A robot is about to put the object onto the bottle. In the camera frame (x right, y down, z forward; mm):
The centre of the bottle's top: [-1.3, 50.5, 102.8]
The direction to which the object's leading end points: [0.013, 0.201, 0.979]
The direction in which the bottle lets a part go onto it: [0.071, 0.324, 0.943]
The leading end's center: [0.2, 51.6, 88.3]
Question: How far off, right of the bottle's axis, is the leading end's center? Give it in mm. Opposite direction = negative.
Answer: +2

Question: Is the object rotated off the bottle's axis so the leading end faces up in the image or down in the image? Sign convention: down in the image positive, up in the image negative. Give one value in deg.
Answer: -7.3

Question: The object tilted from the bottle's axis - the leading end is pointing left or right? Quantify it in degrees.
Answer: Left, 3.3 degrees

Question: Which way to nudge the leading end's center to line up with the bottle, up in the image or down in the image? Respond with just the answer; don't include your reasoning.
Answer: Up
